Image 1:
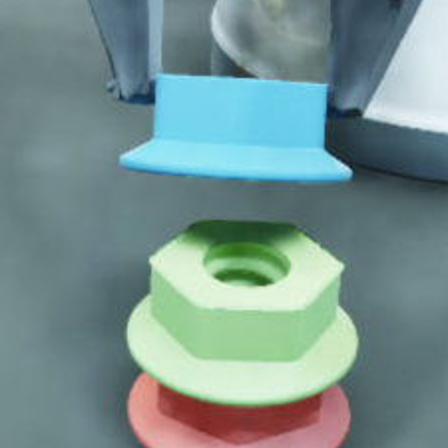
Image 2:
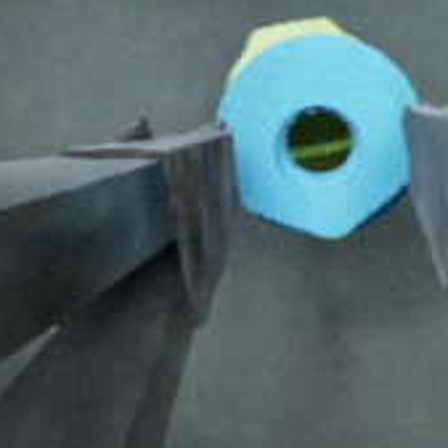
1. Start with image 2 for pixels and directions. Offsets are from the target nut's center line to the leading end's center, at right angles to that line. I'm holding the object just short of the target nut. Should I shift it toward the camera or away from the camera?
I should shift it away from the camera.

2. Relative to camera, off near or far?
Near

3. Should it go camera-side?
No.

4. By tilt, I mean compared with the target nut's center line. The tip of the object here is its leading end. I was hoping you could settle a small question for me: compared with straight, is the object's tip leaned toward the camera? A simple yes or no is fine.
No

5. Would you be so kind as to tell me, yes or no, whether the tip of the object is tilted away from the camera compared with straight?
Yes

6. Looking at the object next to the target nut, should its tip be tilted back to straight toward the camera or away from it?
Its tip should be tilted back toward the camera.
